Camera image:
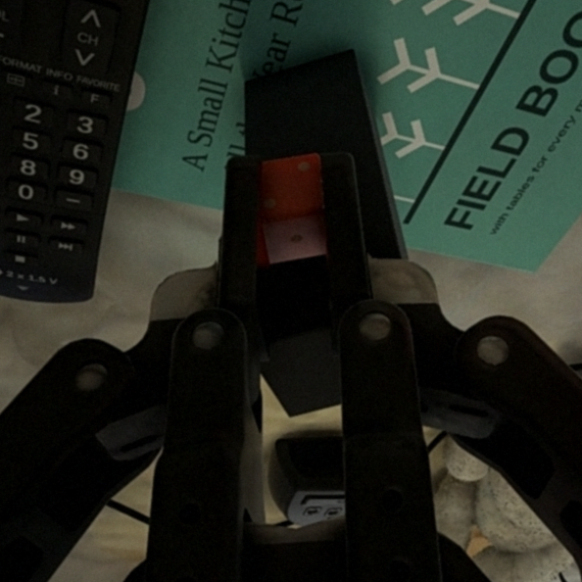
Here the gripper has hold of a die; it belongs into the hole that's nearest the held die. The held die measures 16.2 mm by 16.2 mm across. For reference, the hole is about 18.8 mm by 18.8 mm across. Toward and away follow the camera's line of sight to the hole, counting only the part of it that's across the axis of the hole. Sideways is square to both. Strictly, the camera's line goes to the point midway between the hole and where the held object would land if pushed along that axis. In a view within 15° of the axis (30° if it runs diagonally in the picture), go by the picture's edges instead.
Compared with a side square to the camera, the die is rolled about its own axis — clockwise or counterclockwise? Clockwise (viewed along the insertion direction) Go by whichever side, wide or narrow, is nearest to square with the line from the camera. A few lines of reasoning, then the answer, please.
Across its leading end, its midline runs from x=258, y=239 to x=329, y=226
Square to the camera, that would run from x=258, y=237 to x=329, y=227
So it's rolled about 3° counterclockwise
Answer: Counterclockwise
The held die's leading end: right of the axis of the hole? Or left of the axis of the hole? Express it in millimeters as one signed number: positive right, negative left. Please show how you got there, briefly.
Leading end at x=293, y=232, hole at x=309, y=263
Gap along the axis ≈ 10.4 mm
Pushed straight in, it lands at x=308, y=263
Its miss has a component of 1.2 px left
Scale that way ≈ 4.29 px/mm
Offset = 1.2 / 4.29 = 0.3 mm
Answer: -0.3
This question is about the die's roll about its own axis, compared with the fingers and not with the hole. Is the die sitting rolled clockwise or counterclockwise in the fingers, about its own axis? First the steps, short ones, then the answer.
Across its leading end, its midline runs from x=258, y=239 to x=329, y=226
Square in the fingers, that would run from x=257, y=235 to x=329, y=230
So it's rolled about 8° counterclockwise
Answer: Counterclockwise
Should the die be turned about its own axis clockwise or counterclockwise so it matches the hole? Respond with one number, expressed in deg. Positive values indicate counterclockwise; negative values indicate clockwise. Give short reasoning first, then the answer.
Across its leading end, its midline runs from x=258, y=239 to x=329, y=226
Matched to the hole, that would run from x=258, y=237 to x=329, y=228
So it's rolled about 4° counterclockwise
Answer: -4
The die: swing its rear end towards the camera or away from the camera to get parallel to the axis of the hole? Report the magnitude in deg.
12° away
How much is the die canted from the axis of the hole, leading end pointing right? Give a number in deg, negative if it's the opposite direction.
-11
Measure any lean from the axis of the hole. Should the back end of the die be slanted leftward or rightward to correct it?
It should be slanted leftward.
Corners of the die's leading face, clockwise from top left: x=253, y=211, x=322, y=200, x=335, y=254, x=262, y=268
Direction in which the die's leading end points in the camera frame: [0.01, 0.58, 0.81]
